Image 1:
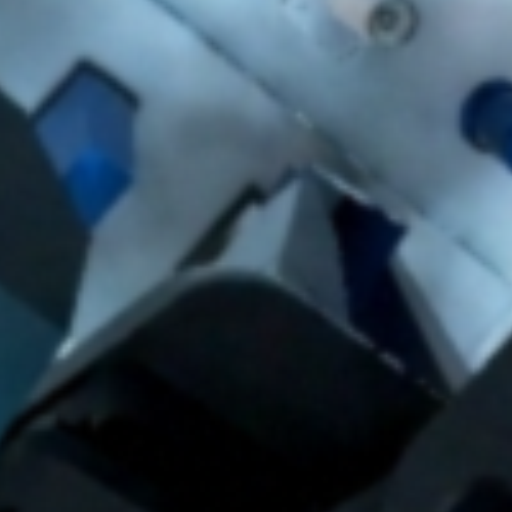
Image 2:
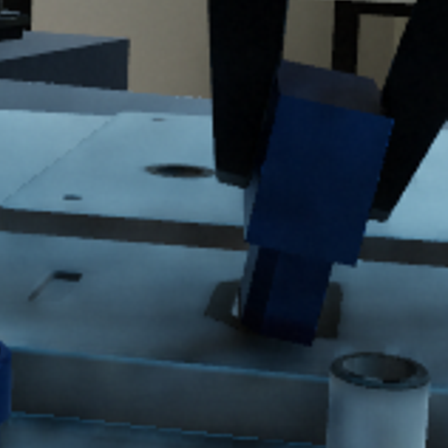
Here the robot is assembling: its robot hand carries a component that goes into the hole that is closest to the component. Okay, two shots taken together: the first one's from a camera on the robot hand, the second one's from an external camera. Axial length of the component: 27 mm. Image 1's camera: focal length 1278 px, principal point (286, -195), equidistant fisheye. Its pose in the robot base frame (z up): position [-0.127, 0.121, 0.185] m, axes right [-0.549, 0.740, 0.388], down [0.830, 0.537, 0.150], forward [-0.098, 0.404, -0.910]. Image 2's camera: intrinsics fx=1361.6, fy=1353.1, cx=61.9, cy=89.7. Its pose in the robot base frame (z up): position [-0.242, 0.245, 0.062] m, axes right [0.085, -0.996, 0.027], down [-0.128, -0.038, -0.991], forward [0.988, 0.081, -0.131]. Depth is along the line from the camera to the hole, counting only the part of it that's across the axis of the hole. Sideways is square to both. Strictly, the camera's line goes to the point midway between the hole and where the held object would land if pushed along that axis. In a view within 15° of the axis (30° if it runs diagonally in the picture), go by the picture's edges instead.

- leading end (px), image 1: (280, 218)
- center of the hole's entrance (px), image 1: (235, 261)
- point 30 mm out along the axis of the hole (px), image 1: (312, 357)
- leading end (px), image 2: (274, 311)
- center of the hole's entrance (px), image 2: (275, 303)
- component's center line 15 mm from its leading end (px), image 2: (304, 186)
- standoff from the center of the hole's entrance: 2 mm
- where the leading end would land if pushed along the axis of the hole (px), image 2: (273, 328)
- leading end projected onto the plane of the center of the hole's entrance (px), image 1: (275, 212)

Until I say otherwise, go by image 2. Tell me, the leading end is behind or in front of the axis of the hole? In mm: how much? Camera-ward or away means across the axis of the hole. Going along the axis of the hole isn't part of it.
10 mm in front

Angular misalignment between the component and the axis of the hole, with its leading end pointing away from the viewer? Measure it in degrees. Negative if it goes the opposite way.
4

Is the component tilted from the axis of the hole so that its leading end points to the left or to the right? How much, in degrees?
10° left

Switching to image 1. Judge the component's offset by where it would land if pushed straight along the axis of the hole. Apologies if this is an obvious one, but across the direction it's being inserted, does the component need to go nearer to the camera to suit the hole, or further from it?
further

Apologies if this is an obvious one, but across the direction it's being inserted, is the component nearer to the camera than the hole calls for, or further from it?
nearer
